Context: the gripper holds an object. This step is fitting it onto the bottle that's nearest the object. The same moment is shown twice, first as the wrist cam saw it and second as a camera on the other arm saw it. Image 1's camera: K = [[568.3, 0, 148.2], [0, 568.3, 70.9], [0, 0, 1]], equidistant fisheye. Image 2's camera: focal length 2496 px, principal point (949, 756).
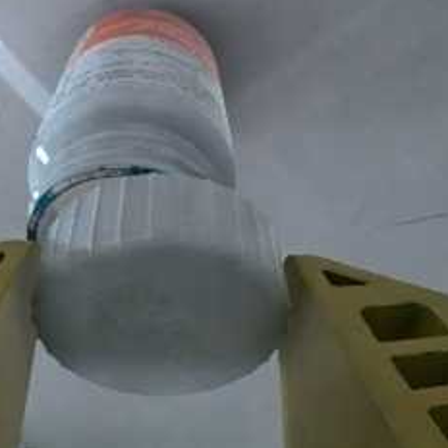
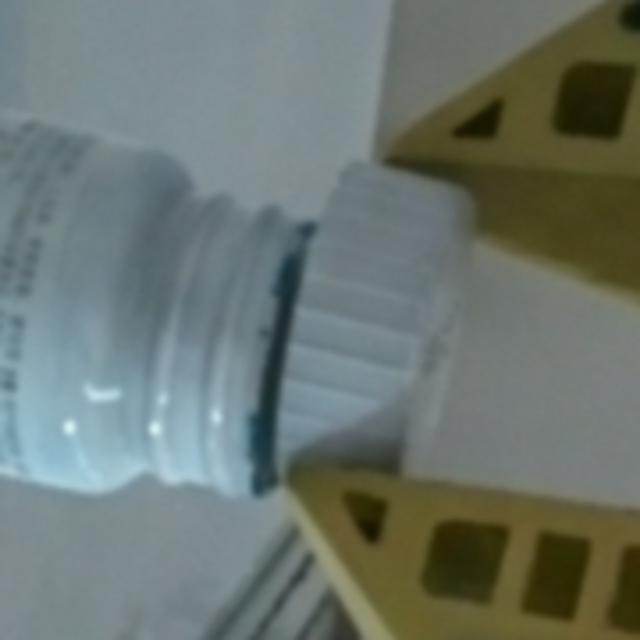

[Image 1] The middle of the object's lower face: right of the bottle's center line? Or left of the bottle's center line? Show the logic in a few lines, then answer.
Leading end at (161, 266), bottle at (124, 251)
Gap along the axis ≈ 1.0 mm
Pushed straight on, it lands at (161, 262)
Its miss has a component of 37.5 px right
Scale that way ≈ 5.65 px/mm
Offset = 37.5 / 5.65 = 6.6 mm
So: right

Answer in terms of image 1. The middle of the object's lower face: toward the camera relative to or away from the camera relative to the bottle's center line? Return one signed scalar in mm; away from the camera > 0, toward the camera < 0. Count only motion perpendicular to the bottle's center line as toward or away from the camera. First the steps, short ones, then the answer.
Image 1: leading end at (161, 266), bottle at (124, 251)
Image 2: leading end at (319, 323), bottle at (295, 361)
Let g be the gap along the axis, d the offset away from image 1's camera, and s the offset to the right in image 1
s ≈ 6.6 mm
In image 1 it looks 2.1 mm out along the axis: 0.66 g + 0.75 d - 0.04 s = 2.1
In image 2 it looks 1.9 mm out along the axis: 0.98 g + 0.18 d + 0.07 s = 1.9
Solving: g = 1.1 mm, d = 2.2 mm
So: 2.2

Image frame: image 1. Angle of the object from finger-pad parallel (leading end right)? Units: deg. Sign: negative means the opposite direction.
-1

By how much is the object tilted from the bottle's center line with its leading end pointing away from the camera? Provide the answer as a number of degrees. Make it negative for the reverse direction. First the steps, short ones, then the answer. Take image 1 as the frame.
If it were straight, the object would be seen about 43° from end-on
It's seen about 45° from end-on
Its back end leans 45 - 43 = 2° away from the camera, so its leading end points toward the camera
So: -2

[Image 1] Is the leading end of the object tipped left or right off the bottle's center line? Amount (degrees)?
left, 1°

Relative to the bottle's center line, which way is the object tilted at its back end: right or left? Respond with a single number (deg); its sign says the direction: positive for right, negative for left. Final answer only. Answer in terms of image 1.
1
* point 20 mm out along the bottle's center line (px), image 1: (115, 336)
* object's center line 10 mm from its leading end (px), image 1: (160, 308)
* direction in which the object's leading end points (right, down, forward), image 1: [0.03, -0.43, 0.90]
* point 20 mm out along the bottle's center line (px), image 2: (453, 398)
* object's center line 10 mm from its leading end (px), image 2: (398, 342)
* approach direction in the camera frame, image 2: [-0.97, -0.22, -0.08]
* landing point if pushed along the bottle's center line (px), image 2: (311, 321)

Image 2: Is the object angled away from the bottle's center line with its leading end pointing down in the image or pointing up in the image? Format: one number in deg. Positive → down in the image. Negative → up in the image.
0

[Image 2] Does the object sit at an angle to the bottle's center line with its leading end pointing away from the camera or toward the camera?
toward
